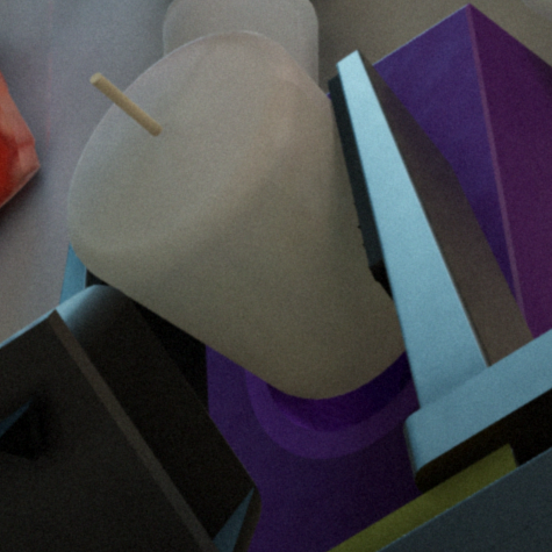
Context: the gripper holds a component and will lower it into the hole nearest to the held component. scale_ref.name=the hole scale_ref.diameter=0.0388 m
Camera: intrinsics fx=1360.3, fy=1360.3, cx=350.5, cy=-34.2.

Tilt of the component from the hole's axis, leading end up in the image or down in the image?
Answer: down
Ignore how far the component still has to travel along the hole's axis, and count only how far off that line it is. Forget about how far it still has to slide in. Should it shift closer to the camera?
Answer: No
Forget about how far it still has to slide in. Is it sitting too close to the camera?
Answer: Yes
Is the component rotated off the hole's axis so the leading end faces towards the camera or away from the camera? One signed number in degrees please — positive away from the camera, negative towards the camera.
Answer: 1.5
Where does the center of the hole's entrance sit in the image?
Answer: [351, 305]
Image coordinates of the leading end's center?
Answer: [351, 295]
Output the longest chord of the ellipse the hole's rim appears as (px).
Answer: 257
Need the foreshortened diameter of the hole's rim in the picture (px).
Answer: 167
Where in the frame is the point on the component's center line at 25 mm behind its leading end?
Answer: [248, 208]
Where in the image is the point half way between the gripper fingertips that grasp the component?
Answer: [263, 206]
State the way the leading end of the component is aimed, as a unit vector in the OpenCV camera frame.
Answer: [0.58, 0.61, 0.54]
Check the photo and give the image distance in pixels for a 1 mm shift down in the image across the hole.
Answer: 6.6
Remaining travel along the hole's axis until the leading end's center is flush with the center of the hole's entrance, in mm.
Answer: 6.2 mm
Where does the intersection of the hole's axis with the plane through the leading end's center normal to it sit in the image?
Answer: [323, 290]
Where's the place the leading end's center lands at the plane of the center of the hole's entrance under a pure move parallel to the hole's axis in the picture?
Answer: [379, 310]
